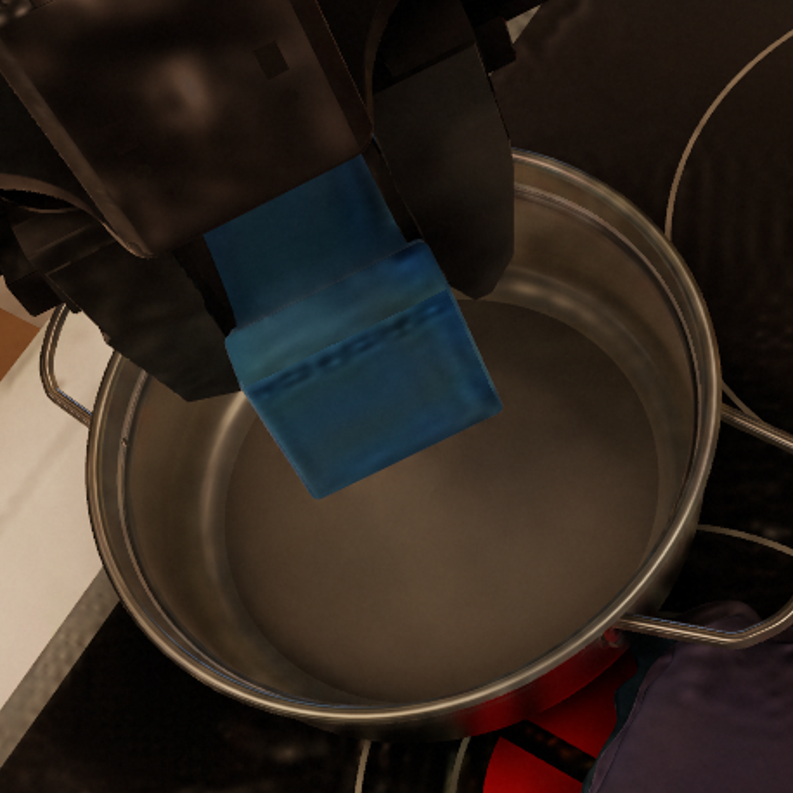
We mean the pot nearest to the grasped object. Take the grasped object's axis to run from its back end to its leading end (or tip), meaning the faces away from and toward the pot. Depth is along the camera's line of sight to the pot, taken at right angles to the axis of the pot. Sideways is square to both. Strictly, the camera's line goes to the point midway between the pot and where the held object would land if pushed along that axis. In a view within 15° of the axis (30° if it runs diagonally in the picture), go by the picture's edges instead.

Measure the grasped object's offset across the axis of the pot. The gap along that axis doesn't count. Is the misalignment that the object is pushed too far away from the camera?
Yes
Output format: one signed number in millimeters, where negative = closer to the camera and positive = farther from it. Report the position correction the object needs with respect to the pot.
-10.1
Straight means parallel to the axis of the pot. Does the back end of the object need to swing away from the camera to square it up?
No
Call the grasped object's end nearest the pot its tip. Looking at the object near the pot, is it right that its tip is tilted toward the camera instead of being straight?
Yes
